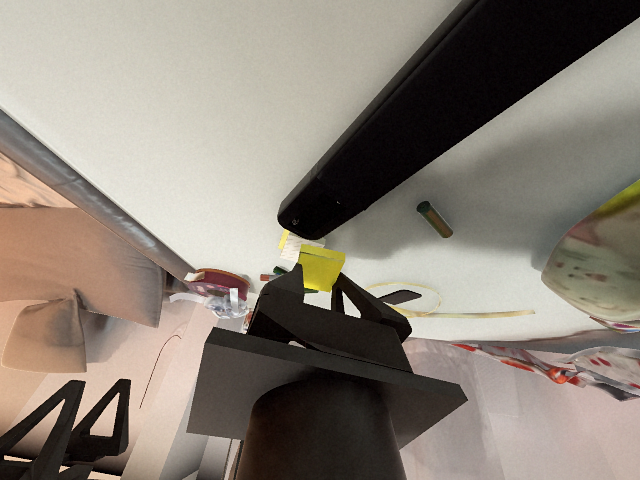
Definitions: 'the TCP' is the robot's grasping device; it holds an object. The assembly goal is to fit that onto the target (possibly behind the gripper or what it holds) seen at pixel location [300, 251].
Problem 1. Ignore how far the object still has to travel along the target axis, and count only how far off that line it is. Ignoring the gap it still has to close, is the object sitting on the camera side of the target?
Yes

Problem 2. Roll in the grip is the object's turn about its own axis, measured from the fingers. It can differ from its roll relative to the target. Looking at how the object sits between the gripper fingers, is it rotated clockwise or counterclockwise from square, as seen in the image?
Counterclockwise

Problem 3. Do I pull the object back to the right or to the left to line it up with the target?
left

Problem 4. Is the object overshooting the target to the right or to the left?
right

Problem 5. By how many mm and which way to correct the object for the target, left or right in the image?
18 mm left

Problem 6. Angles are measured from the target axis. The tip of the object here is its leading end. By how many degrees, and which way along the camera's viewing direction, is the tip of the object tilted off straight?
11° away from the camera

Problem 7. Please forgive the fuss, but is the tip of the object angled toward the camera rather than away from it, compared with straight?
No

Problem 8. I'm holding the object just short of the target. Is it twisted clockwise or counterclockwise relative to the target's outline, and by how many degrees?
Counterclockwise, 9 degrees.

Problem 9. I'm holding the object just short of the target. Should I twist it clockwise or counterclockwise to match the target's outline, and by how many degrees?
Clockwise, 9 degrees.
